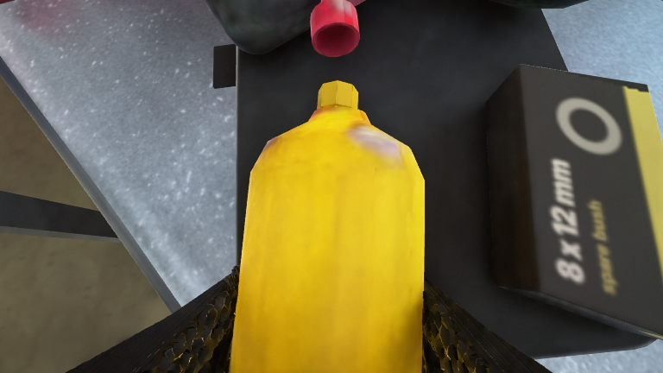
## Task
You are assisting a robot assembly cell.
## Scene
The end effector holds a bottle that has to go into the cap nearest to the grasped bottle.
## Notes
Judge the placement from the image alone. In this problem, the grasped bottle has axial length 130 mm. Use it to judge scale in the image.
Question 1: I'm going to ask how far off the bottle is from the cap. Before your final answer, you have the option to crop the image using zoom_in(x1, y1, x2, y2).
zoom_in(170, 0, 470, 300)
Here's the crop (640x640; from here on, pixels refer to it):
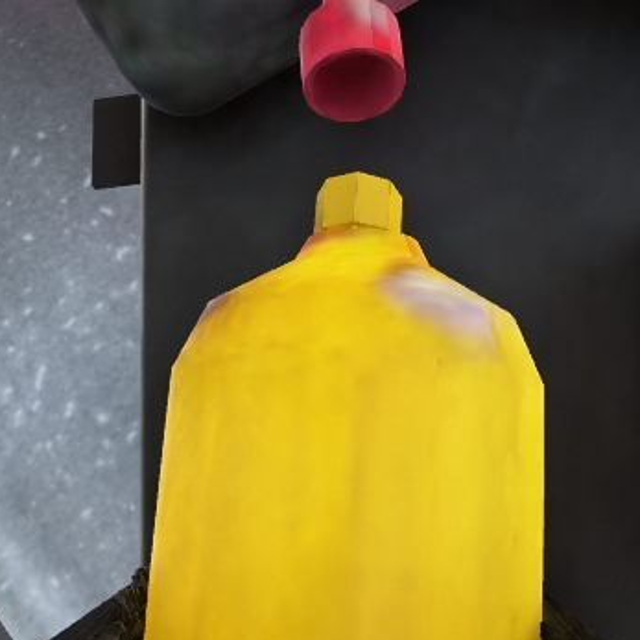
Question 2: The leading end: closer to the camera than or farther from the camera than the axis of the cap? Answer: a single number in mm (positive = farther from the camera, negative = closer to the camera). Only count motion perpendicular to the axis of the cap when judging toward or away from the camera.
-1.9
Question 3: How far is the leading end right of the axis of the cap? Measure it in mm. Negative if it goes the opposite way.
-0.5
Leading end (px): x=359, y=197
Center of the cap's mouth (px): x=354, y=87
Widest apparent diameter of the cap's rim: 87 px
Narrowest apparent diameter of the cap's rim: 66 px
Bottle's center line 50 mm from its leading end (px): x=340, y=476
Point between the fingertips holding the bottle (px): x=340, y=600
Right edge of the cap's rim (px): x=397, y=82
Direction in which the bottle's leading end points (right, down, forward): [0.07, -0.98, 0.19]
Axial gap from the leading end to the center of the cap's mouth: 24.6 mm
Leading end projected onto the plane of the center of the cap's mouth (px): x=350, y=79
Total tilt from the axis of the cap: 7.5°
